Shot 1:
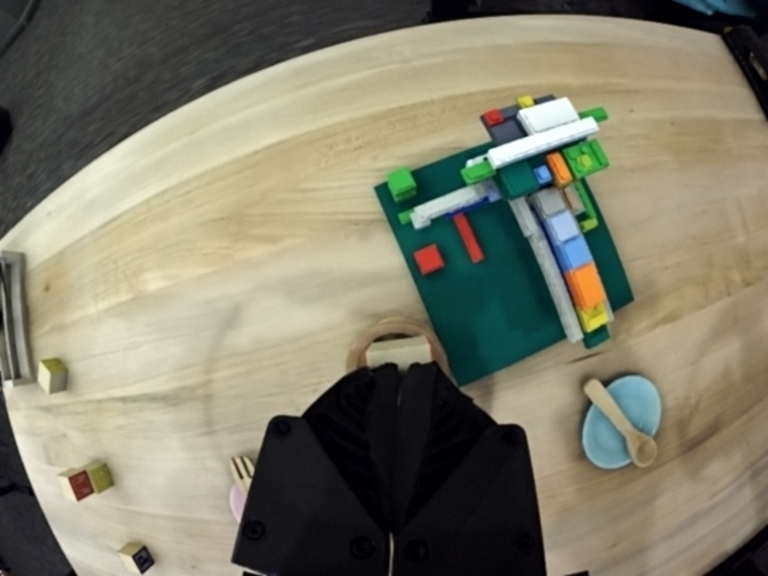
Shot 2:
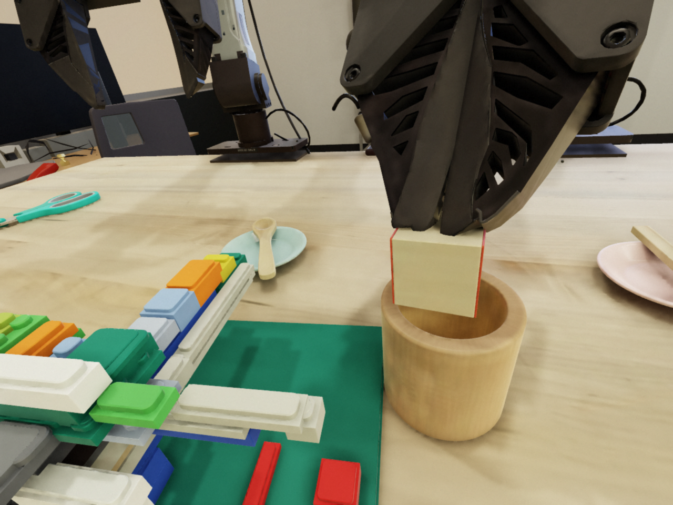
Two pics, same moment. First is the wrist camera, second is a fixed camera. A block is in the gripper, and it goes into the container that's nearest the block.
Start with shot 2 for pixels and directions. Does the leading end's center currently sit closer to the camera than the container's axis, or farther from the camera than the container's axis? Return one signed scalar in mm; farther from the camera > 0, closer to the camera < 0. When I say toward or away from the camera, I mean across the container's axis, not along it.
-4.6

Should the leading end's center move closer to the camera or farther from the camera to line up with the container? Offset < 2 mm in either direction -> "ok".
Farther

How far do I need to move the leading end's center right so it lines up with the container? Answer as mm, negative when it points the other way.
4.7

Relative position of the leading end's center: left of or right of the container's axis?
Left

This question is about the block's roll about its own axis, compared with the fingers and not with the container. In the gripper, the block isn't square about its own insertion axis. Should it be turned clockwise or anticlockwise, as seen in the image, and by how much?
clockwise, 9.7°

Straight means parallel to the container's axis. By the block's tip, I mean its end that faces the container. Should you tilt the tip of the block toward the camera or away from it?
away

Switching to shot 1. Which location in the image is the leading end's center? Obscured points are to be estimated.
(402, 366)

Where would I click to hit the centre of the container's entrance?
(396, 372)

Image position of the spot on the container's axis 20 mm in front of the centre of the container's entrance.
(394, 381)

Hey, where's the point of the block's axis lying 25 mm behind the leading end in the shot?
(401, 377)

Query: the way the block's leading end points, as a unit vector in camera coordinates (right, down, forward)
[0.06, 0.01, 1.00]

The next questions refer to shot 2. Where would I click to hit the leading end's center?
(438, 289)

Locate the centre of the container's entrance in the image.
(449, 299)

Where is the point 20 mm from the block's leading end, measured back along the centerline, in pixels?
(440, 245)

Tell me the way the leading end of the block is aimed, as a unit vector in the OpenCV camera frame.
[0.12, 0.87, 0.47]

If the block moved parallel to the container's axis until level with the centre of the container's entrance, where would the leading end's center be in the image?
(437, 304)

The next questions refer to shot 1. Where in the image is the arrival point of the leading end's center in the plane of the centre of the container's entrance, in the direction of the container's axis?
(402, 363)

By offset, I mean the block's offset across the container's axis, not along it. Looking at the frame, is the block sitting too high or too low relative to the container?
Too high

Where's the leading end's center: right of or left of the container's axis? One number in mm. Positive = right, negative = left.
3.5

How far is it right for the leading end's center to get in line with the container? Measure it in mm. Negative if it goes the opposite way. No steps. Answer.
-3.5
